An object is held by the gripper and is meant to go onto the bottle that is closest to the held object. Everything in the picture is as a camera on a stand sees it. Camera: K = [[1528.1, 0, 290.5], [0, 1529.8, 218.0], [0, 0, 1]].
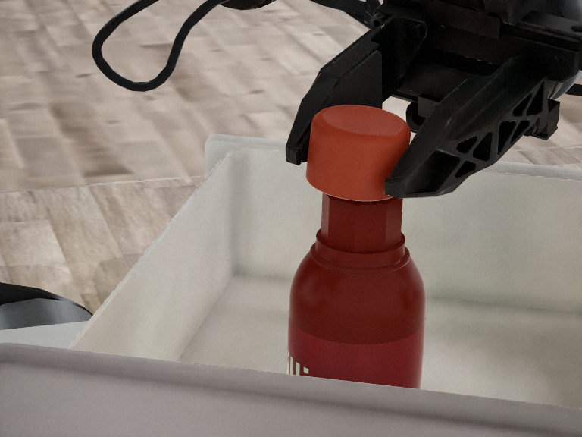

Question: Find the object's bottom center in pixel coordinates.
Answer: (354, 181)
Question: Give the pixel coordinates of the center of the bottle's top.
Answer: (362, 191)
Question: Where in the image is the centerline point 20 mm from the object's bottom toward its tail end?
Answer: (362, 120)
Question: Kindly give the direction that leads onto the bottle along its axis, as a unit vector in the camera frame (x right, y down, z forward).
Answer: [-0.03, 0.93, 0.36]
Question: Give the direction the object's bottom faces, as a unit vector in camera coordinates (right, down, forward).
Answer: [-0.10, 0.91, 0.41]
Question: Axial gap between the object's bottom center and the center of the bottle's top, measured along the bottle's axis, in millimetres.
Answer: 3.4 mm
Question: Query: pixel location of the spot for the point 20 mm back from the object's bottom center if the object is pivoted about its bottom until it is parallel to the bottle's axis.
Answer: (357, 119)
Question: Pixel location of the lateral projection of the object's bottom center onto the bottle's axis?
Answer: (362, 181)
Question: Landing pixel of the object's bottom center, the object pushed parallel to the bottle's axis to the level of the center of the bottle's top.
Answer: (354, 191)
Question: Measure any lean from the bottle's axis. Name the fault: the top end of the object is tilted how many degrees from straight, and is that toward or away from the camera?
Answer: 3 degrees toward the camera
